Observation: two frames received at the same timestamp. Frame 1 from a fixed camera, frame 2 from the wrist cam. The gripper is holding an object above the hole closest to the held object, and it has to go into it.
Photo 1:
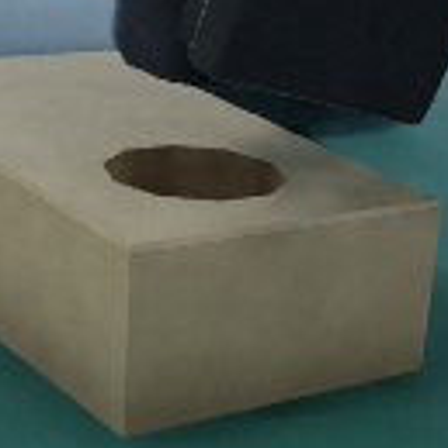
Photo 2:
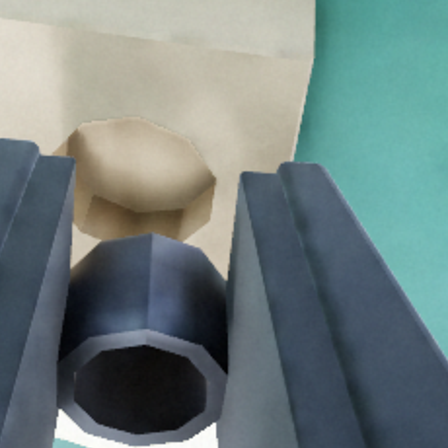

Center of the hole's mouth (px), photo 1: (195, 171)
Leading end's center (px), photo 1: (200, 58)
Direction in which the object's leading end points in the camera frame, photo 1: [-0.17, 0.82, 0.54]
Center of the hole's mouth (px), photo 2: (131, 187)
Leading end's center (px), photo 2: (146, 293)
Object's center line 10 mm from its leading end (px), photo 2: (141, 384)
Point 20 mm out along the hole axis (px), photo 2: (86, 338)
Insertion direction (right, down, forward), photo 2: [0.16, -0.54, 0.83]
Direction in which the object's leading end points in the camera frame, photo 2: [0.03, -0.56, 0.83]
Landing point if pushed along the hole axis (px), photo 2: (165, 212)
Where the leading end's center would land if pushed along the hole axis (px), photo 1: (193, 186)
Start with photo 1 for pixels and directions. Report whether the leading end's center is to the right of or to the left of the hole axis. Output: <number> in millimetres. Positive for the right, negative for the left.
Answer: -0.1
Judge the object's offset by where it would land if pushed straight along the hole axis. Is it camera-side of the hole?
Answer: Yes.
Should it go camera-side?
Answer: No.
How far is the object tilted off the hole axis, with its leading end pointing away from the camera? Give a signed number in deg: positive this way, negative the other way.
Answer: 6
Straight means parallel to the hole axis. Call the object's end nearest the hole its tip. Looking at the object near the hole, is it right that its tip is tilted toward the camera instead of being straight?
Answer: No
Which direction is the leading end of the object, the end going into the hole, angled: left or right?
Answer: left
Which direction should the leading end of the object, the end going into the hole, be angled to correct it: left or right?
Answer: right
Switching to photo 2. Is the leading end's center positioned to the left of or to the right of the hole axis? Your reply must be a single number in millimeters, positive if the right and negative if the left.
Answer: 3.9
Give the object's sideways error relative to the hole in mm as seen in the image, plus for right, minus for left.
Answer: +3.9 mm
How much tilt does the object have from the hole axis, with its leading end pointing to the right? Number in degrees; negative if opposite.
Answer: -7
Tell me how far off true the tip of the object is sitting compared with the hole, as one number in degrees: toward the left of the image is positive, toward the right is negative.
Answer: 7°
